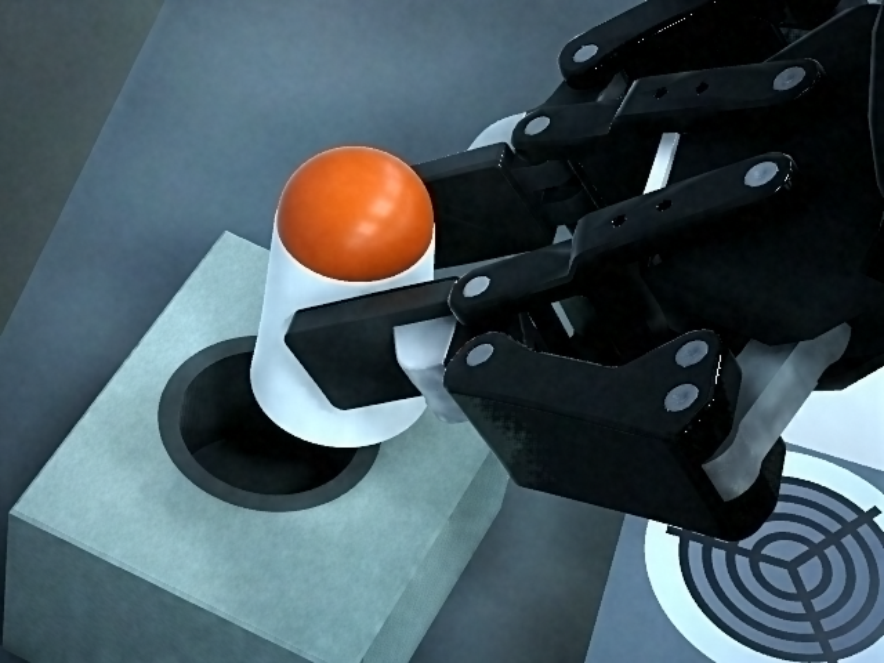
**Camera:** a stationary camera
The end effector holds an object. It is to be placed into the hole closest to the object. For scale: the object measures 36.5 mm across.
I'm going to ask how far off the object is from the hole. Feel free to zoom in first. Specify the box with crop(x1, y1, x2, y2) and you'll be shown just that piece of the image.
crop(30, 143, 550, 663)
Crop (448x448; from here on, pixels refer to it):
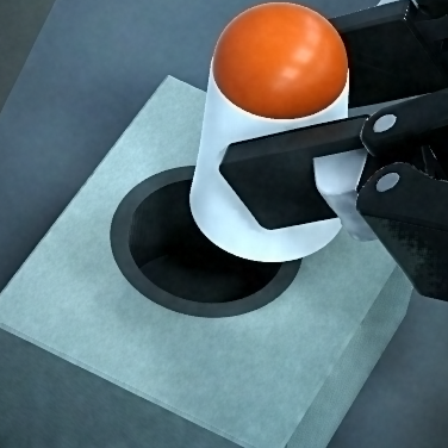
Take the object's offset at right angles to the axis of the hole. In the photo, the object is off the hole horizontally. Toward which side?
The right side
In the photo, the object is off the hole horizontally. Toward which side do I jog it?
The left side
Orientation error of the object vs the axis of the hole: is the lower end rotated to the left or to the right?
Right
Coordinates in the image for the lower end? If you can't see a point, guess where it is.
x=268, y=200
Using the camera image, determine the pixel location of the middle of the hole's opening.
x=207, y=239
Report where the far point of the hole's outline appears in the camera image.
x=218, y=180
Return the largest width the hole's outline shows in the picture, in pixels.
158
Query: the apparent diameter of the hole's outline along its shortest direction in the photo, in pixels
123
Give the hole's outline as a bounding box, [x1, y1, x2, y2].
[127, 178, 285, 302]
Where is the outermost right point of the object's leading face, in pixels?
x=346, y=211
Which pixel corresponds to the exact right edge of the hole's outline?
x=285, y=253
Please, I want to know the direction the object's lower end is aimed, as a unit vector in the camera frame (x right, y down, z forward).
[-0.08, 0.66, 0.75]
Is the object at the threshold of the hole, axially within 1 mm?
No
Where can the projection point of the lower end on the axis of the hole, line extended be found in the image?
x=214, y=193
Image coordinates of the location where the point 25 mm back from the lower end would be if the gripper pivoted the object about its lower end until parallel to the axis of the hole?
x=281, y=130
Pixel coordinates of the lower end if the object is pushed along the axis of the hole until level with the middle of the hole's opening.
x=259, y=246
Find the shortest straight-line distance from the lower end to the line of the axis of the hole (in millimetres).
12.6
